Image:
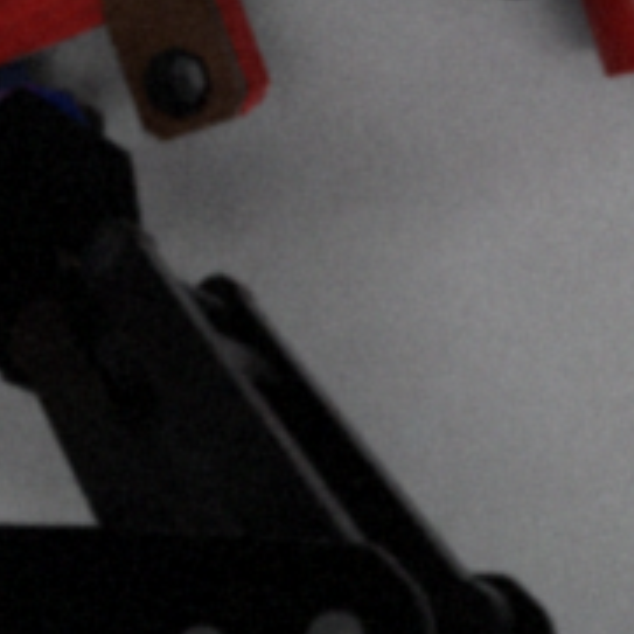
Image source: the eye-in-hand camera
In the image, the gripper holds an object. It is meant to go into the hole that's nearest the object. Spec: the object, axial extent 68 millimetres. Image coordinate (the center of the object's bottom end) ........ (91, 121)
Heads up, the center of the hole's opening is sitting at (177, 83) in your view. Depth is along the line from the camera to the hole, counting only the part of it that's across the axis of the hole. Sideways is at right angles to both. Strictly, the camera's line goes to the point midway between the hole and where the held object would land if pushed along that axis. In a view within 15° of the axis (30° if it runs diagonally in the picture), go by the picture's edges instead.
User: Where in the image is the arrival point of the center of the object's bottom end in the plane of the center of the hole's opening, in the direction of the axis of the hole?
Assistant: (166, 84)
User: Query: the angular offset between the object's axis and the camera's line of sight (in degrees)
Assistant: 28
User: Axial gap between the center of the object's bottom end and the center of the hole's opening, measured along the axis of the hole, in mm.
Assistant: 31 mm
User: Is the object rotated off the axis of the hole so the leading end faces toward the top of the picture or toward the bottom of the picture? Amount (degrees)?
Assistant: Can't tell exactly from this view: probably between 9° up and 37° down. I'd look again from closer, or from another side.
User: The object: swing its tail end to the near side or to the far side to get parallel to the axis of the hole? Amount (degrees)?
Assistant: Unclear from this view: probably between 7° to the near side and 39° to the far side. A closer look or another angle would help.
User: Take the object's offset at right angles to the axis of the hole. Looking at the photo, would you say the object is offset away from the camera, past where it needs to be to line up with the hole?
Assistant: Yes
